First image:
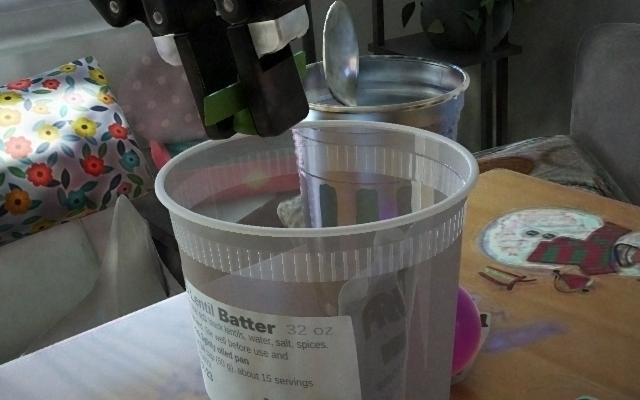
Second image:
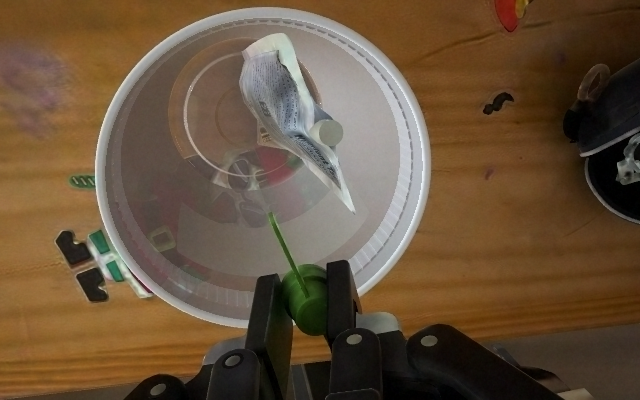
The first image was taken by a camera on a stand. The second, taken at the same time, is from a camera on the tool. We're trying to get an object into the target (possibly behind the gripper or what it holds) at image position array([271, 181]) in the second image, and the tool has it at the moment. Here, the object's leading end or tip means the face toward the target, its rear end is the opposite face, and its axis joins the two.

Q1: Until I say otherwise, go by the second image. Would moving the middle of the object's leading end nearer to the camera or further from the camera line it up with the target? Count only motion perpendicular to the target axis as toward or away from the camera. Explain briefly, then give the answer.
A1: The second image: leading end at (307, 289), target at (271, 181)
The first image: leading end at (260, 127), target at (316, 169)
Let g be the gap along the axis, d the offset away from the second image's camera, and s the offset to the right in the second image
s ≈ -0.8 mm
In the second image it looks 36.9 mm out along the axis: 0.28 g + 0.96 d + 0.01 s = 36.9
In the first image it looks 14.9 mm out along the axis: 0.94 g - 0.28 d - 0.18 s = 14.9
Solving: g = 25.0 mm, d = 31.2 mm
Answer: nearer

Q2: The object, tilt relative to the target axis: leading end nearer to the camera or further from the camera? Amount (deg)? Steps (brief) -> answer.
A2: If it were straight, the object would be seen about 27° from end-on
It's seen about 26° from end-on
Its rear end leans 27 - 26 = 1° nearer to the camera, so its leading end points further from the camera
Answer: 1° further
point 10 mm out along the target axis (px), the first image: (314, 143)
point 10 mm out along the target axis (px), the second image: (274, 189)
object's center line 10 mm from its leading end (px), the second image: (311, 302)
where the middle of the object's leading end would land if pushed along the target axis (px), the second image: (296, 259)
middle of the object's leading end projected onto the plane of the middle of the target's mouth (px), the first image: (265, 197)

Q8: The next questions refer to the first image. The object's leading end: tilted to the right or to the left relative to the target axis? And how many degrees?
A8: 1° left
